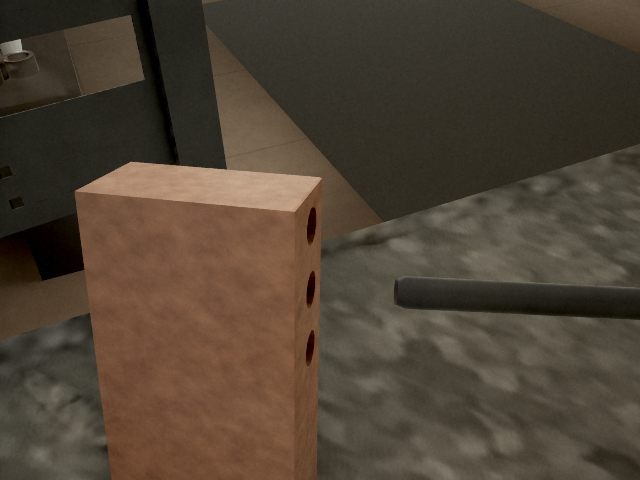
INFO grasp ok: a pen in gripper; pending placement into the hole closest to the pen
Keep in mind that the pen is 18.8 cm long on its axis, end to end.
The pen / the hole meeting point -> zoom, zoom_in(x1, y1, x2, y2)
zoom_in(200, 90, 550, 440)
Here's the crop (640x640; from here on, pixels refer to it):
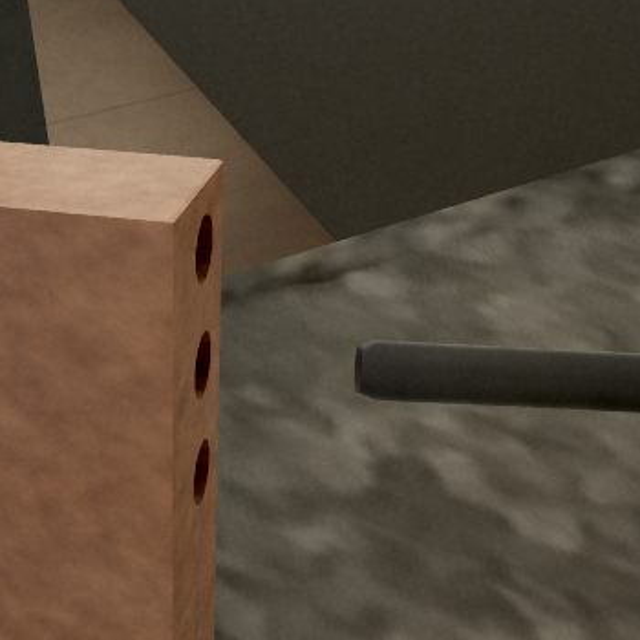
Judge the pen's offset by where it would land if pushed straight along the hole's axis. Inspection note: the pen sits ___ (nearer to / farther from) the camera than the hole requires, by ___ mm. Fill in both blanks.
Nearer to, 2 mm
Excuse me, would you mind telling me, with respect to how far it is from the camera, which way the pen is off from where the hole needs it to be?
Too near the camera
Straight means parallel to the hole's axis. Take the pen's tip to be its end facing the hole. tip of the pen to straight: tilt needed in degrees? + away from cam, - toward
+14.2°
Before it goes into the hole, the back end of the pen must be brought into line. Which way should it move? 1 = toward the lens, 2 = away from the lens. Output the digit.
1
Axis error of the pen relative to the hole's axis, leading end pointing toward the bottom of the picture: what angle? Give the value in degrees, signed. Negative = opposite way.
3.8
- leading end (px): (358, 369)
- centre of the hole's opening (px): (203, 364)
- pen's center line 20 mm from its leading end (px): (517, 377)
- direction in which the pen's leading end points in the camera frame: [-1.00, -0.05, -0.05]
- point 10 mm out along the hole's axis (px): (279, 373)
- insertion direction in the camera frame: [-0.97, -0.10, 0.20]
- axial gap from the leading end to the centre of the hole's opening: 20 mm
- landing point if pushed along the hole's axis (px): (201, 351)
